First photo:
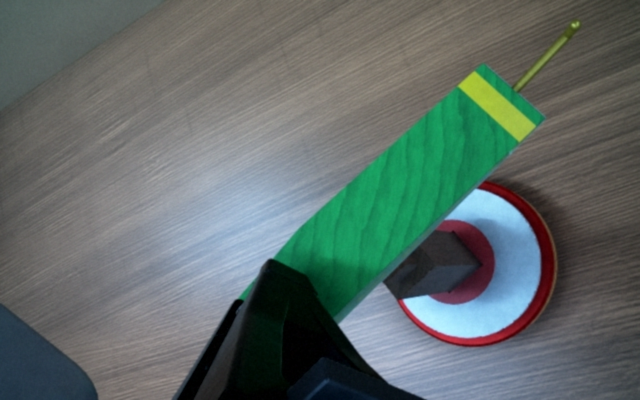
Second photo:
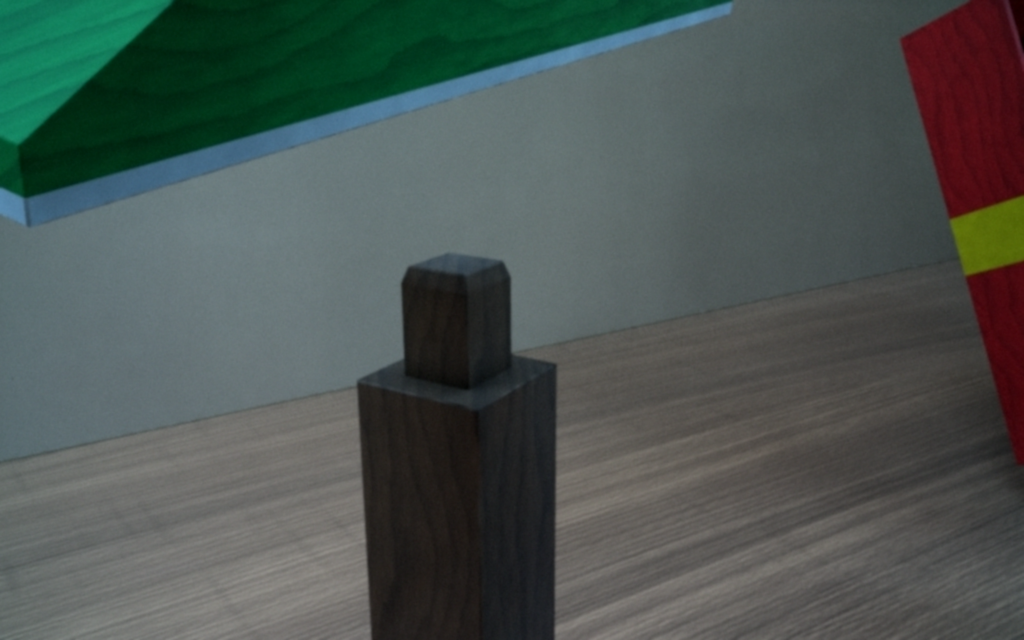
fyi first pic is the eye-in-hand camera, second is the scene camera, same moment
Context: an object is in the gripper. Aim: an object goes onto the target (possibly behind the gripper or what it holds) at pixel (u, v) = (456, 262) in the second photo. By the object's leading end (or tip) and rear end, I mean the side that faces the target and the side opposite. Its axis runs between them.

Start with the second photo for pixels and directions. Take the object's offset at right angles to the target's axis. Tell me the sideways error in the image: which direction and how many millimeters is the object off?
Right, 1.6 mm
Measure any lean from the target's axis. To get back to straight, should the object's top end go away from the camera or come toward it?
Away
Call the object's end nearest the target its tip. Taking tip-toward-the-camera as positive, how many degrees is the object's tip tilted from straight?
-12 degrees
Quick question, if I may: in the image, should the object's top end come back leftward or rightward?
It should come back 6° leftward.
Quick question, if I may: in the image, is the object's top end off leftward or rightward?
It is off 6° rightward.
